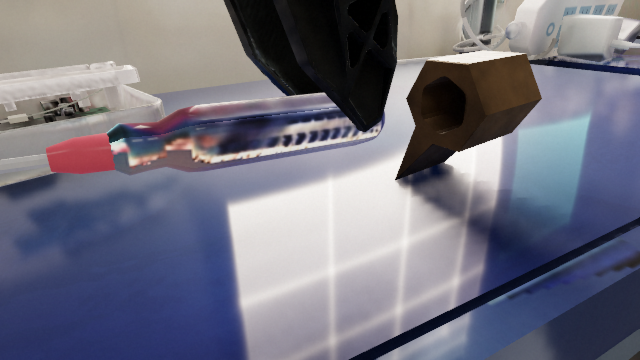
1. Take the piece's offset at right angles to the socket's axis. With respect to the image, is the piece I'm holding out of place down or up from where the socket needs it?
up

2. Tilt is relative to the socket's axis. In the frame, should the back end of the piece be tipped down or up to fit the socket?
down
